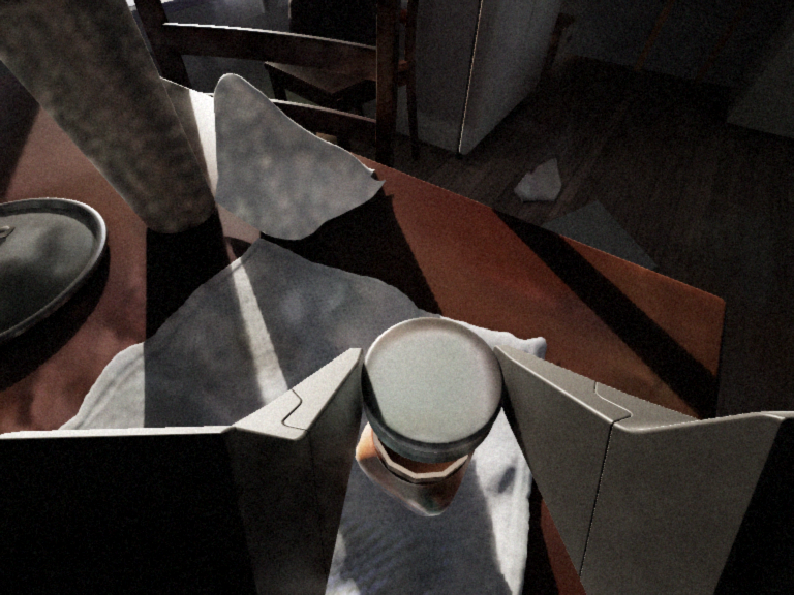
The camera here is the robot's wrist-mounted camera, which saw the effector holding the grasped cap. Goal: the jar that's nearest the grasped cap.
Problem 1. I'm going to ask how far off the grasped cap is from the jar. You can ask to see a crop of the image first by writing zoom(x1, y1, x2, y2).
zoom(260, 300, 520, 560)
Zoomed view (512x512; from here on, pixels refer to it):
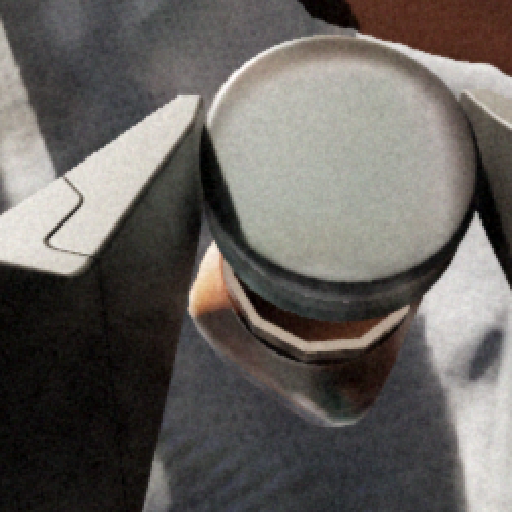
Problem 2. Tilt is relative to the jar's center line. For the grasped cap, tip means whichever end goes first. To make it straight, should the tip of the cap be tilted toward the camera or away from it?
The tip should be tilted 4° away from the camera.
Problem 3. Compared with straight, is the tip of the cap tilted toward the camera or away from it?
The tip is tilted 4° toward the camera.
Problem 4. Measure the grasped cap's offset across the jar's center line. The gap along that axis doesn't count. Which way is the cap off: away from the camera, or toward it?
away
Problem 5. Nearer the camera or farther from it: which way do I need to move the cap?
Nearer the camera.
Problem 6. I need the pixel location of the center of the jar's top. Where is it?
(322, 238)
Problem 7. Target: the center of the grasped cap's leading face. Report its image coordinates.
(333, 182)
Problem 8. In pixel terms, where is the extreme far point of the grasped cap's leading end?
(355, 76)
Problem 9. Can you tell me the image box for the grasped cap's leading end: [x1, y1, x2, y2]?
[202, 74, 465, 322]
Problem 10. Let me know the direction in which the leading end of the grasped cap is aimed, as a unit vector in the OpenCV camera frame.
[-0.01, 0.65, 0.76]
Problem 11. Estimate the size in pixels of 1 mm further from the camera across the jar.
5.7
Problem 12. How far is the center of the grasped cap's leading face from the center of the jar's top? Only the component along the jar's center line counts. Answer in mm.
14.8 mm
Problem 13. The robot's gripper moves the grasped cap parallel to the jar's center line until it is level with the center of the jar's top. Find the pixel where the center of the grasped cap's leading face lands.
(327, 212)
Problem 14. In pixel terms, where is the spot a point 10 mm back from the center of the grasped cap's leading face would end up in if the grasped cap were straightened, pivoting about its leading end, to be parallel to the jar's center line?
(338, 158)
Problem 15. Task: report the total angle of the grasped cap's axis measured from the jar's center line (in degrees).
4°
